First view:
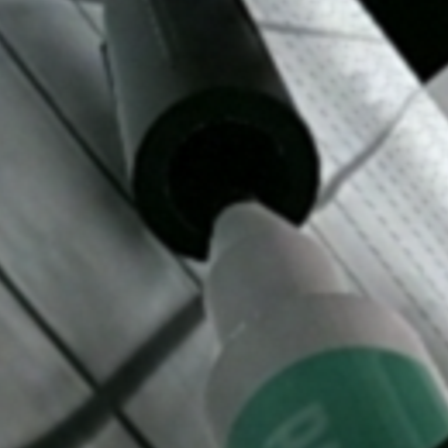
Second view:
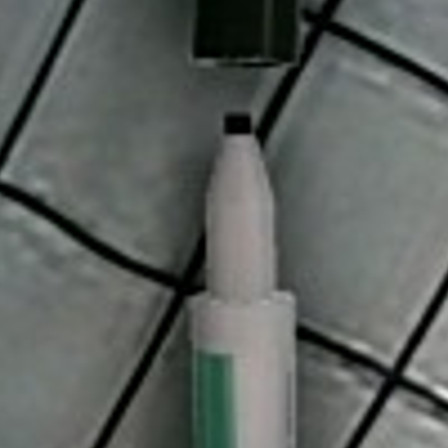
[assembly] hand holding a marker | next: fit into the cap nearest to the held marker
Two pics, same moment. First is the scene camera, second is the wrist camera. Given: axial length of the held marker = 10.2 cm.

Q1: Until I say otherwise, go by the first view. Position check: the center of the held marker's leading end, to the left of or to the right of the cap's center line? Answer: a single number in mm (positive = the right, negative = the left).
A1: -0.3

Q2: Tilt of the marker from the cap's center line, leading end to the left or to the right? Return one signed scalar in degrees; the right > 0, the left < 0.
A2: -2.1

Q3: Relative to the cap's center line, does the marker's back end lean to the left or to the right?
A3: Right

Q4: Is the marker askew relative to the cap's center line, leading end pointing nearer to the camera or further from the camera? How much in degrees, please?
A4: Nearer, 2.6°

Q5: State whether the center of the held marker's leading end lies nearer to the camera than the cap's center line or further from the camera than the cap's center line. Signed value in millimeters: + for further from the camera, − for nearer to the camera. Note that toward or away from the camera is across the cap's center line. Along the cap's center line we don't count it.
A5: -0.7

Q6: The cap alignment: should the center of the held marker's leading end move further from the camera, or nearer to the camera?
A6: Further
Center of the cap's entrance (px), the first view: [228, 179]
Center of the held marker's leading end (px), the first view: [235, 211]
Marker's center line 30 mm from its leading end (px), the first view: [326, 413]
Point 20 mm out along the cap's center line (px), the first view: [267, 288]
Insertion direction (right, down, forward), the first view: [-0.22, -0.53, 0.82]
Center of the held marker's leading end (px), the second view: [238, 114]
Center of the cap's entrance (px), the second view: [245, 63]
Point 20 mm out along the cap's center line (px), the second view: [240, 197]
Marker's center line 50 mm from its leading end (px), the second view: [245, 441]
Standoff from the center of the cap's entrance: 7.6 mm
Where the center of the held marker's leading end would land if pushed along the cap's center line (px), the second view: [240, 63]
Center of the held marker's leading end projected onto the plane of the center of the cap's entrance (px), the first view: [222, 174]

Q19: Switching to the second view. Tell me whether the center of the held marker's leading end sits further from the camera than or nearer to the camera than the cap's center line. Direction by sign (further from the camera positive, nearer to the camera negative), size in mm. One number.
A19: 0.1
